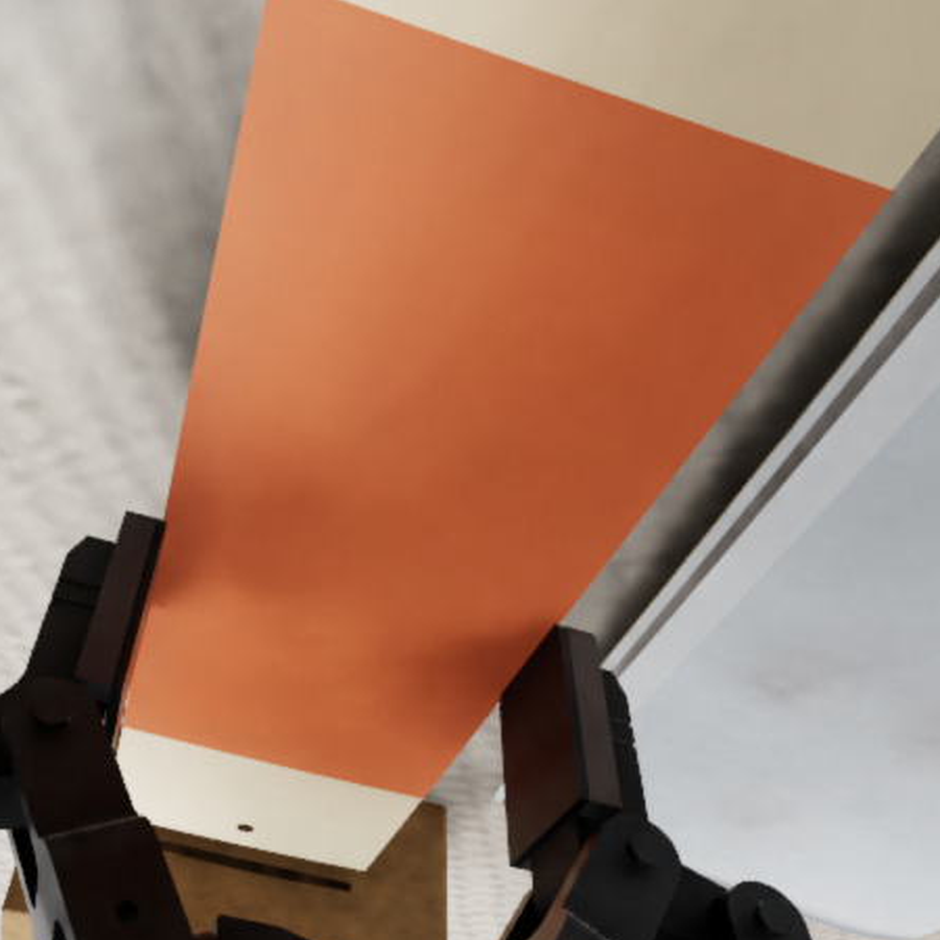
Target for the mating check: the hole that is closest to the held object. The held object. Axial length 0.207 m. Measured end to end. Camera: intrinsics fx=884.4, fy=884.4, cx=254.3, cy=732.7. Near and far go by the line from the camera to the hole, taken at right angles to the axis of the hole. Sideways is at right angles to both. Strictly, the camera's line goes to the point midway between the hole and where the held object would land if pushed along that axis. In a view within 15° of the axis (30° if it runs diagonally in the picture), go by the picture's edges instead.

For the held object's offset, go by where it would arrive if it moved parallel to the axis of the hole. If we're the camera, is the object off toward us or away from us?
toward us
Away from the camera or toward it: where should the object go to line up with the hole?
Away from it
